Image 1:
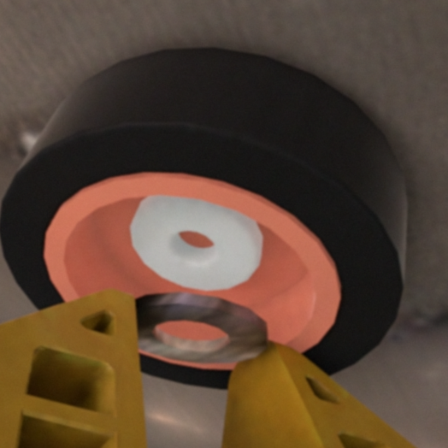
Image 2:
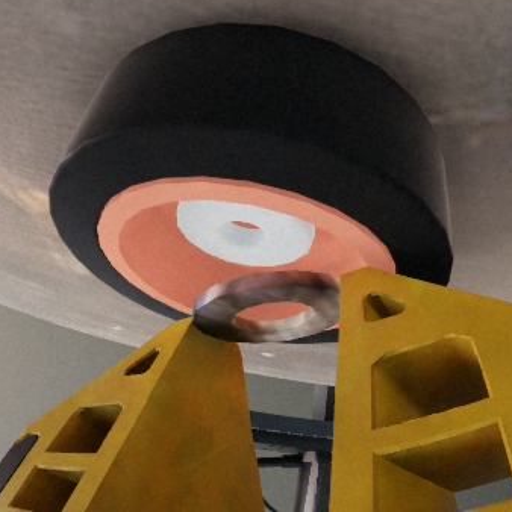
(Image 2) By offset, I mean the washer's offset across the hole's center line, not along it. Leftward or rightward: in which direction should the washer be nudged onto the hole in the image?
Leftward
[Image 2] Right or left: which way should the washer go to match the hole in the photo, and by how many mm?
Left, 5.6 mm
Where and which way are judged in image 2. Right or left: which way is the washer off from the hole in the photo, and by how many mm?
Right, 5.6 mm
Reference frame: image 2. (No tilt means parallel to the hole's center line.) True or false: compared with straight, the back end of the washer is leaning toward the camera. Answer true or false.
true
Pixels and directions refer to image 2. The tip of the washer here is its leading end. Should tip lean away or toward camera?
toward
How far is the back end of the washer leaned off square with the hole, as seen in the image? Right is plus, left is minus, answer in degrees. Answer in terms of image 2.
13°
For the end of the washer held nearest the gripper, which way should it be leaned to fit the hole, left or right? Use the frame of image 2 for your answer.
left
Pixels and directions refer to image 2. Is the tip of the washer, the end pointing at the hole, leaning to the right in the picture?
No
